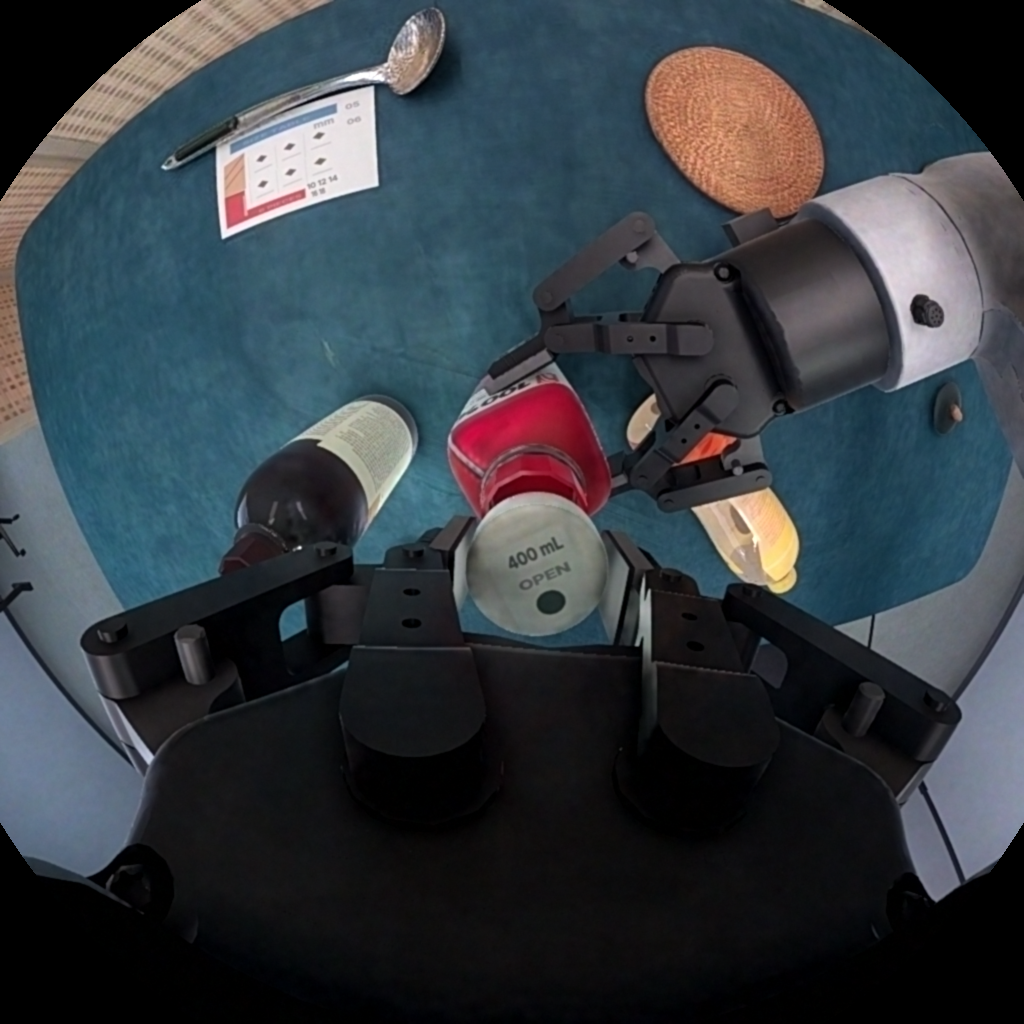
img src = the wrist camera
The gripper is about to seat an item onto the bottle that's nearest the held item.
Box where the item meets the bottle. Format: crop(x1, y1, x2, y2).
crop(410, 400, 670, 660)
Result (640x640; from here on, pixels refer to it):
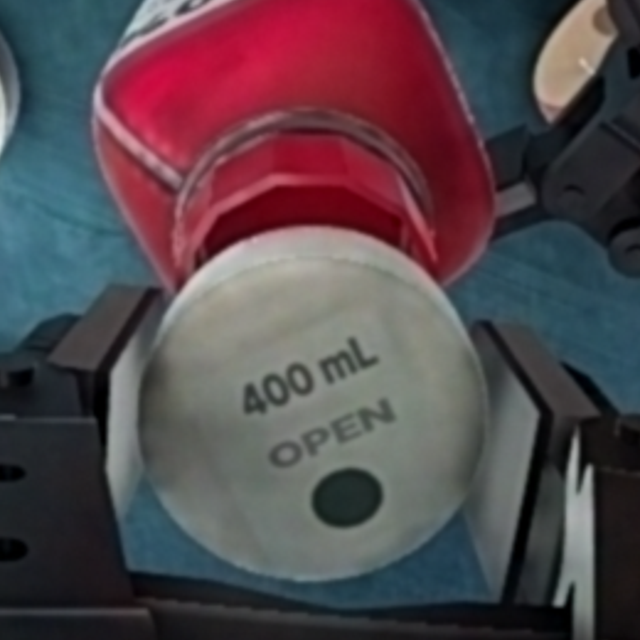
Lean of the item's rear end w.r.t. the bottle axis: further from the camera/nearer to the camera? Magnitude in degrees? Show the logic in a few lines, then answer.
Leading end at [311, 381]
10 mm back along its center line: [311, 407]
If it were straight, that would be at [313, 427]
The difference has a component of 17.9 px nearer to the camera
At about 6.74 px/mm, that's 17.9 / 6.74 = 2.7 mm
Its rear end leans asin(2.7 / 10) = 16° that way, so its leading end points further from the camera
=> Nearer, 16°
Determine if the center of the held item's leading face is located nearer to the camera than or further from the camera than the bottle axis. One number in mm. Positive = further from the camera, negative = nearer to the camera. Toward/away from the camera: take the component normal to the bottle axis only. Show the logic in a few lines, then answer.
Leading end at [311, 381], bottle at [306, 295]
Gap along the axis ≈ 7.3 mm
Pushed straight on, it lands at [309, 350]
Its miss has a component of 54.9 px further from the camera
Scale that way ≈ 6.49 px/mm
Offset = 54.9 / 6.49 = 8.5 mm
=> 8.5
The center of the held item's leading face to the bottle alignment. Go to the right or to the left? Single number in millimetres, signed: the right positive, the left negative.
-0.1
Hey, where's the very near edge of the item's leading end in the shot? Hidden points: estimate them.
[303, 225]
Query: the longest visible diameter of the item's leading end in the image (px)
313 px
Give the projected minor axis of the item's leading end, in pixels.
295 px
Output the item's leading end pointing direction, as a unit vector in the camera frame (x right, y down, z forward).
[0.05, -0.22, 0.97]
